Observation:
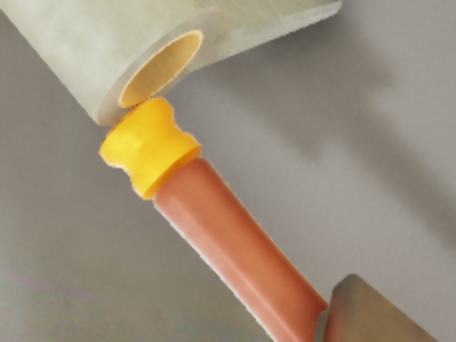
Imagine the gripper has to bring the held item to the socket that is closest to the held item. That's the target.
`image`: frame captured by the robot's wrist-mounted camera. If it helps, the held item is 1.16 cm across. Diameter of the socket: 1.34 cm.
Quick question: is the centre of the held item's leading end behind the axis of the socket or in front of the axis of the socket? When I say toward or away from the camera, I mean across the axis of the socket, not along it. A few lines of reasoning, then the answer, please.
Leading end at x=129, y=123, socket at x=161, y=69
Gap along the axis ≈ 1.4 mm
Pushed straight in, it lands at x=123, y=115
Its miss has a component of 9.4 px away from the viewer
Scale that way ≈ 2.03 px/mm
Offset = 9.4 / 2.03 = 4.6 mm
Answer: behind
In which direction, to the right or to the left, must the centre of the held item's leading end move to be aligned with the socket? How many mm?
7.9 mm right
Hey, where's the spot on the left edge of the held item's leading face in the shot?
x=97, y=151
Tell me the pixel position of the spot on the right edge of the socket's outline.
x=199, y=36
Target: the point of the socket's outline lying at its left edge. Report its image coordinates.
x=123, y=103
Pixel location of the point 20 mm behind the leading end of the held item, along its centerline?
x=230, y=239
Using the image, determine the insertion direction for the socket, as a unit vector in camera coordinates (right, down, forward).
[-0.62, -0.68, 0.40]
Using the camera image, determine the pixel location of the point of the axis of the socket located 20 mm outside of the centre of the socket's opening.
x=265, y=185
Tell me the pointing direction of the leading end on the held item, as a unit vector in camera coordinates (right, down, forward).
[-0.63, -0.68, 0.37]
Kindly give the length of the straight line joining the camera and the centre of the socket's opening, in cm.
12.6 cm
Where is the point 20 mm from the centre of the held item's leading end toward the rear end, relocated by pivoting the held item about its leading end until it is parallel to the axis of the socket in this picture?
x=229, y=239
